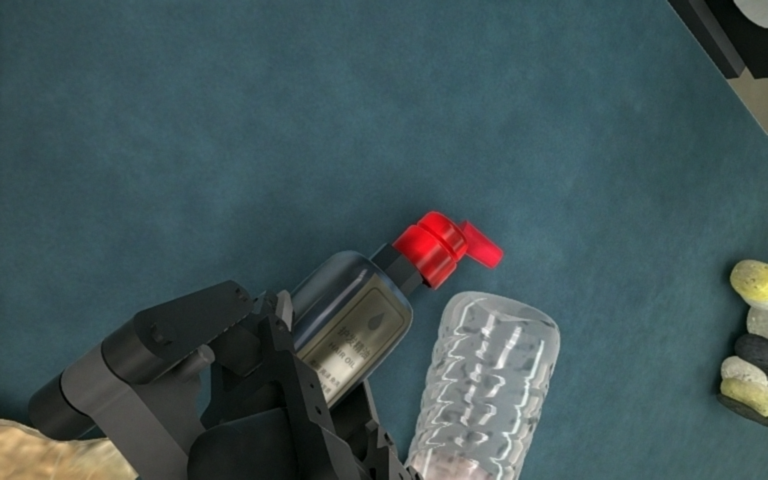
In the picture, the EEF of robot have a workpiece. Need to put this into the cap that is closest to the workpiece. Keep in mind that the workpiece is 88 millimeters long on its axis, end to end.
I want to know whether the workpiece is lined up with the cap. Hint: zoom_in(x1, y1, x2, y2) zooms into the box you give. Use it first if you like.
zoom_in(280, 190, 480, 390)
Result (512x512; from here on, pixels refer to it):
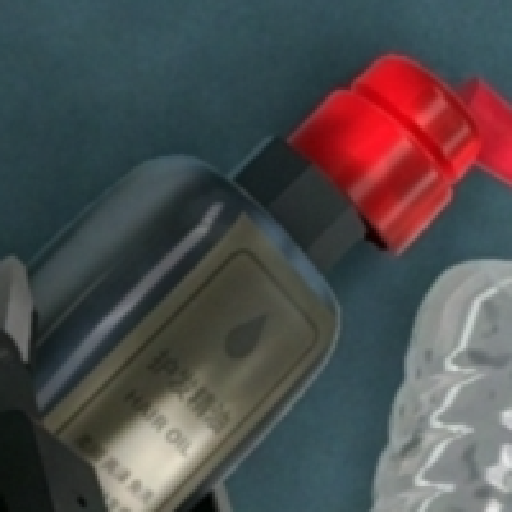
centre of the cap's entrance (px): (337, 202)
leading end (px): (314, 183)
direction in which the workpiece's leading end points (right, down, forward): [0.70, -0.69, 0.20]
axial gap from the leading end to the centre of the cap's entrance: 2 mm
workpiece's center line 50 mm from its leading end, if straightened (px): (124, 382)
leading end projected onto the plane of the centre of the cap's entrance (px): (322, 176)
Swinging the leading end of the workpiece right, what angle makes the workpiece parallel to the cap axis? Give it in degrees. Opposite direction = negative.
-0.6
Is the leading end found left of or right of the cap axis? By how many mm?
left, 6 mm
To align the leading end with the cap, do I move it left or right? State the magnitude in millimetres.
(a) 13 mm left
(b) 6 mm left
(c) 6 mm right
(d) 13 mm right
c
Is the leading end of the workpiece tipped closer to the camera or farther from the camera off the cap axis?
farther
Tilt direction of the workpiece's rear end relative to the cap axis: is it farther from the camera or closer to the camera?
closer
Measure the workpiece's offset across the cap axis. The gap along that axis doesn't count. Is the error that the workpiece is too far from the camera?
No
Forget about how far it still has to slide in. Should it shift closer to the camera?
No
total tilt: 4.1 degrees
